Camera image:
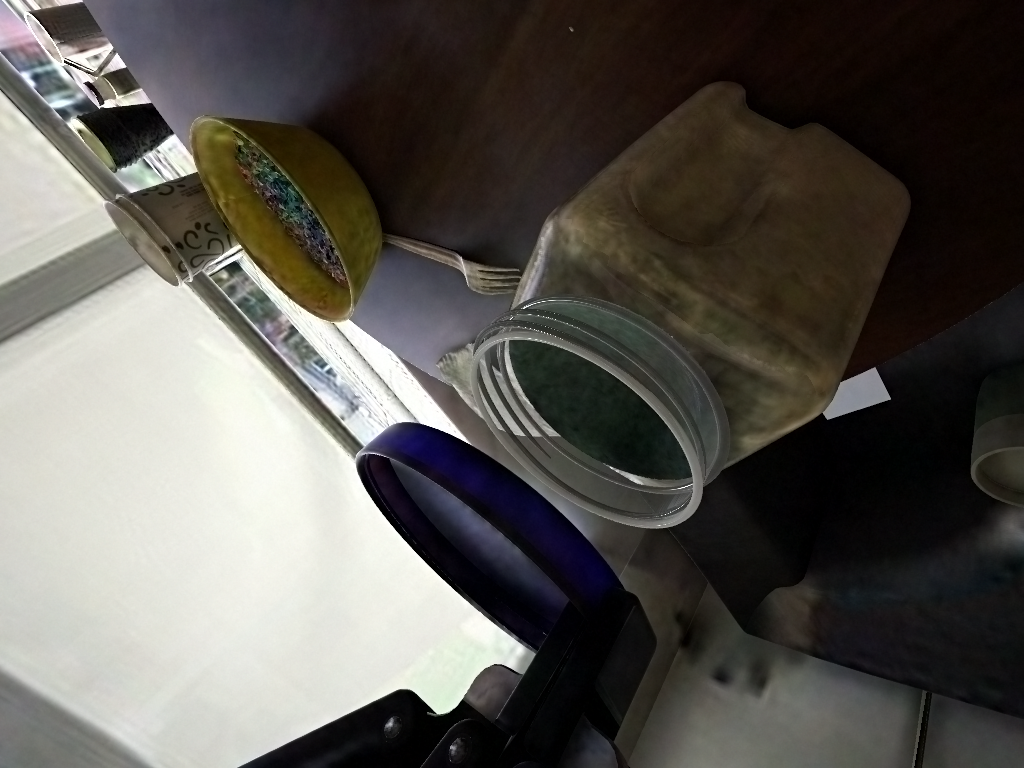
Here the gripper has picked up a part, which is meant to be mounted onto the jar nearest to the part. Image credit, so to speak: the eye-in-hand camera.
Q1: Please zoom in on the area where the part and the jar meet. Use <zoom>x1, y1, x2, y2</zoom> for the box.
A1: <zoom>290, 40, 870, 620</zoom>
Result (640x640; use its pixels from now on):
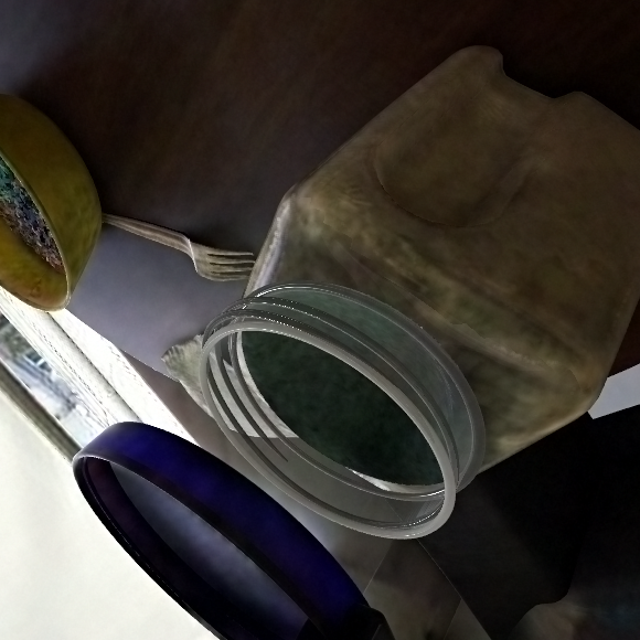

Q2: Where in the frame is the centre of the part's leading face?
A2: x=230, y=547

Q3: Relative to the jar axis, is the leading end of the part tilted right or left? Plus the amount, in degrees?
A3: Right, 1.0°

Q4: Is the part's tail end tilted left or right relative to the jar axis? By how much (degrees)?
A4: Left, 1.0°

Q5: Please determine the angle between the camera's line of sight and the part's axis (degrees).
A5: 74.1°

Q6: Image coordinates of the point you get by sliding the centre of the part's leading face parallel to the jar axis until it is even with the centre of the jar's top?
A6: x=292, y=465

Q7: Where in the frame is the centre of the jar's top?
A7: x=309, y=442

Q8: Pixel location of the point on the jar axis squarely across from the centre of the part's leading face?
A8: x=242, y=531

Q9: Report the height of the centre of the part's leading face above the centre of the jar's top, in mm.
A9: 33.2 mm

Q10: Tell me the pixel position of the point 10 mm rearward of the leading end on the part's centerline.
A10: x=208, y=575

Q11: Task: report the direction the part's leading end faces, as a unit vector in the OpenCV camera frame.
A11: [0.60, -0.63, 0.50]

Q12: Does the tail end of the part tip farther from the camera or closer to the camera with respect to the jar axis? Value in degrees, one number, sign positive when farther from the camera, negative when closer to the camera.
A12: -0.3

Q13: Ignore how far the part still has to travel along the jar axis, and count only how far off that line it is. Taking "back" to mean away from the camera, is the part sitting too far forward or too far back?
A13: too far back
